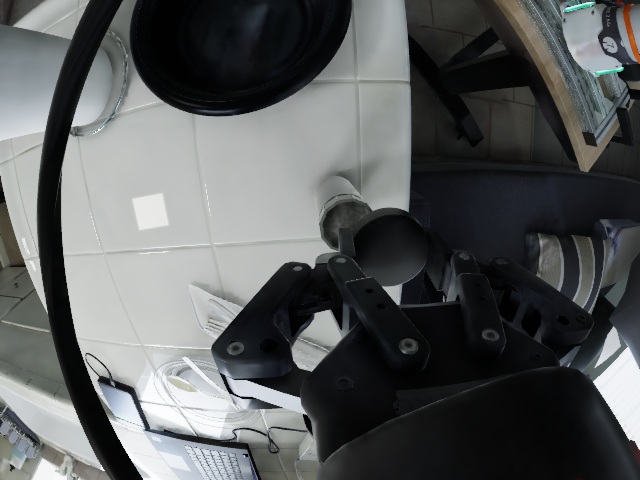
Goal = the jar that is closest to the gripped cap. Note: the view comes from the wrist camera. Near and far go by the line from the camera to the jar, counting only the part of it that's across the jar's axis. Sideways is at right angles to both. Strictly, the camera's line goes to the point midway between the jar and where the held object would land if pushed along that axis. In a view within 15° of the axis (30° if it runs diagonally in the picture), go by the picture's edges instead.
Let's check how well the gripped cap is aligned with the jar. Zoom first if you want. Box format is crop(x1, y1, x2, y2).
crop(250, 120, 450, 320)
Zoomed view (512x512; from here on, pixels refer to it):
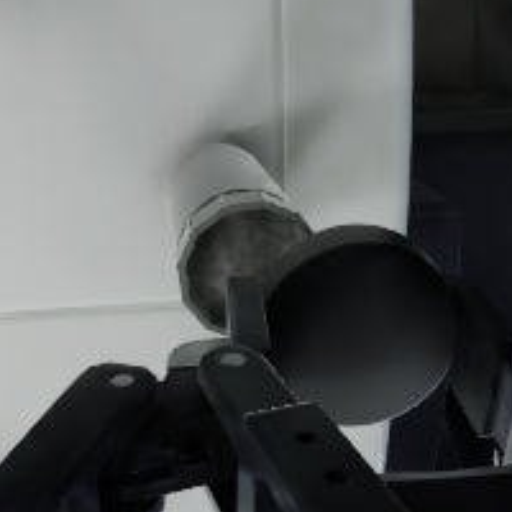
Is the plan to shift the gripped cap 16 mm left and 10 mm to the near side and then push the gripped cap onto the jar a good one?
Not yet. Tilt the gripped cap's back end 7° right, pivoting on its leading end. Then make that move, and guide it straight on.
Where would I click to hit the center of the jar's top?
(252, 273)
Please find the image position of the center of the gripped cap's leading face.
(351, 316)
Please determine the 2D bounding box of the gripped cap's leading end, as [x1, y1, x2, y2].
[254, 223, 444, 398]
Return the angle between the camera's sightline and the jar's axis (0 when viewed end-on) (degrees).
22
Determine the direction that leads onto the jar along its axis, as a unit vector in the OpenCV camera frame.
[-0.06, -0.39, 0.92]
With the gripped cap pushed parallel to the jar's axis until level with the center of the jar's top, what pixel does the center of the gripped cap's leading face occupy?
(321, 273)
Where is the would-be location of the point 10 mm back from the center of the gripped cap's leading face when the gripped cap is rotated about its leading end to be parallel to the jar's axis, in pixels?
(363, 334)
